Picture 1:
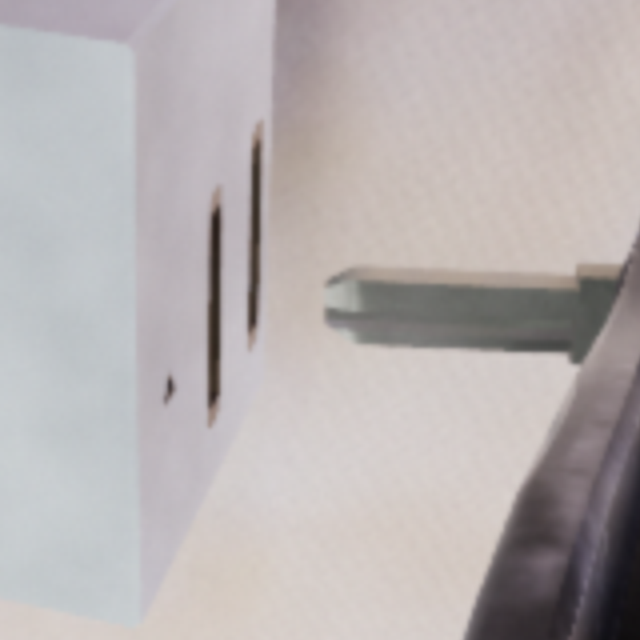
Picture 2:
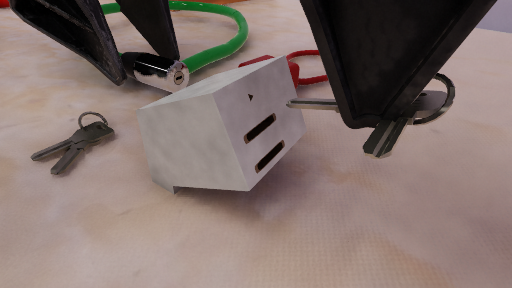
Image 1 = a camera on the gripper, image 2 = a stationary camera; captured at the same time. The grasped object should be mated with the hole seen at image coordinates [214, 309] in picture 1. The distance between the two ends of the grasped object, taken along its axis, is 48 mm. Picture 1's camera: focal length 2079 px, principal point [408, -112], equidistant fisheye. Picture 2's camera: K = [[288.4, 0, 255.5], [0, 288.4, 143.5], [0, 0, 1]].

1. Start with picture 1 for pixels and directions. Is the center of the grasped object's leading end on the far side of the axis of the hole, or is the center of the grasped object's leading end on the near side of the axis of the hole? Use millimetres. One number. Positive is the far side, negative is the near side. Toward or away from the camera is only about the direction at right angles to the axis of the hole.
-8.0
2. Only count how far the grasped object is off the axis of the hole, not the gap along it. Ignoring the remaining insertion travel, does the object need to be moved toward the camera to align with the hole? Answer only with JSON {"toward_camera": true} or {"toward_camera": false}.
{"toward_camera": false}
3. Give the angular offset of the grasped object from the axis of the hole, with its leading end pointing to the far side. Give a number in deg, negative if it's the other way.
-9
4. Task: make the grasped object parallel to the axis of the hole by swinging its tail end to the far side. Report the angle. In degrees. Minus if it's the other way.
-9
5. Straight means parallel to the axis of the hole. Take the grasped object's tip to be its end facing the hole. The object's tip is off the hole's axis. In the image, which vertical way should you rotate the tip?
Up
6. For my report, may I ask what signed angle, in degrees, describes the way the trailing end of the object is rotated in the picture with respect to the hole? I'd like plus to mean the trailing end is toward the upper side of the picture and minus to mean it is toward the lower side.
+6°
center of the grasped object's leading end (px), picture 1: [325, 303]
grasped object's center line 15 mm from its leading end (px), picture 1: [530, 312]
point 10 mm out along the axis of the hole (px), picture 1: [339, 330]
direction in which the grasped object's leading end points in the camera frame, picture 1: [-1.00, -0.05, 0.01]
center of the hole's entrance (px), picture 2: [261, 127]
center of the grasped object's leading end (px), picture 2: [287, 103]
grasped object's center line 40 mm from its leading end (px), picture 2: [419, 108]
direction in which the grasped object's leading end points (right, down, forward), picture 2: [-0.83, -0.11, 0.54]
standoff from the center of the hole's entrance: 10.1 mm
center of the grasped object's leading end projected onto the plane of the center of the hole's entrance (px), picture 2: [264, 106]
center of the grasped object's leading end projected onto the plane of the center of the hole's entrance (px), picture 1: [193, 281]
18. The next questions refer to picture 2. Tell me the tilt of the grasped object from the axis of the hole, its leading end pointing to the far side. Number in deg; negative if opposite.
-4
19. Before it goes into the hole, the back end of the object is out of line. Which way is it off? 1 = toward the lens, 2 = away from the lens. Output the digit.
2
